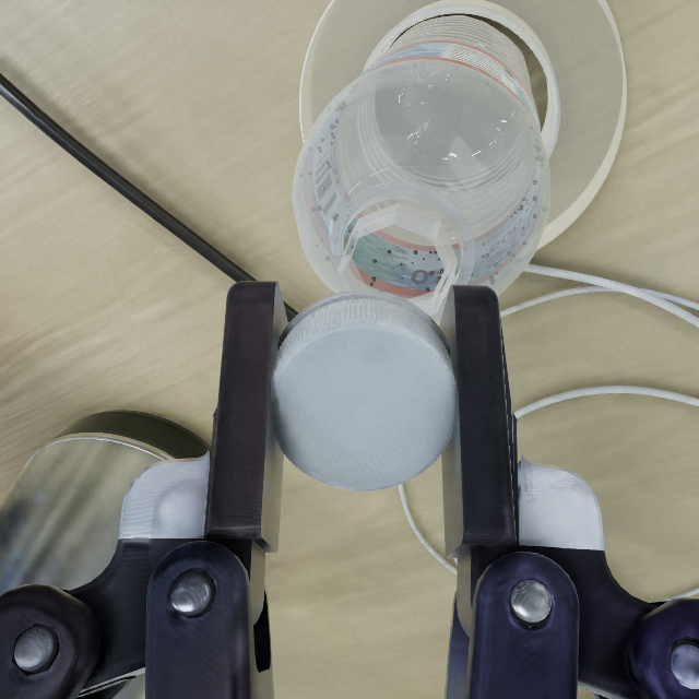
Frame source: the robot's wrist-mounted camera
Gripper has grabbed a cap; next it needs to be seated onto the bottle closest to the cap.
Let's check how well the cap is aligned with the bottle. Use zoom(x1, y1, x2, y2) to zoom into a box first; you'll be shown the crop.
zoom(140, 110, 550, 520)
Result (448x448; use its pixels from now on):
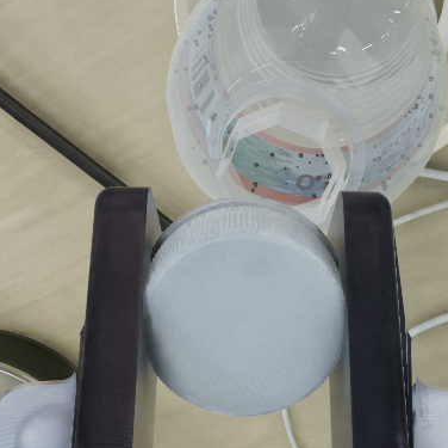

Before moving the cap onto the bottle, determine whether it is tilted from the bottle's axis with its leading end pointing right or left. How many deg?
7° left

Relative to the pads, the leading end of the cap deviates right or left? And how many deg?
0°

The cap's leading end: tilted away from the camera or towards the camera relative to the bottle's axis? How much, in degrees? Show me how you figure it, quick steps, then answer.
Leading end at (242, 291)
10 mm back along its center line: (242, 322)
If it were straight, that would be at (230, 331)
The difference has a component of 11.3 px towards the camera
At about 6.13 px/mm, that's 11.3 / 6.13 = 1.8 mm
Its rear end leans asin(1.8 / 10) = 10° that way, so its leading end points away from the camera
Final answer: 10° away

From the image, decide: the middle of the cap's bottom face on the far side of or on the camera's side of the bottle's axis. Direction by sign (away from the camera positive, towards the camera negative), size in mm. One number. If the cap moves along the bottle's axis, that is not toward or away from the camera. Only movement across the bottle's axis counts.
2.4

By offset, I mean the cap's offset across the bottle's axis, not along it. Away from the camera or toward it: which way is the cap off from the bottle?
away
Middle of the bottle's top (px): (278, 179)
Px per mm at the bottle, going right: 5.5
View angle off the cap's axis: 24°
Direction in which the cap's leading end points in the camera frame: [0.02, -0.37, 0.93]
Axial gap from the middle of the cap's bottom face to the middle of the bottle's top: 34.6 mm
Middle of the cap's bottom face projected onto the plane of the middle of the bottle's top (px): (274, 190)
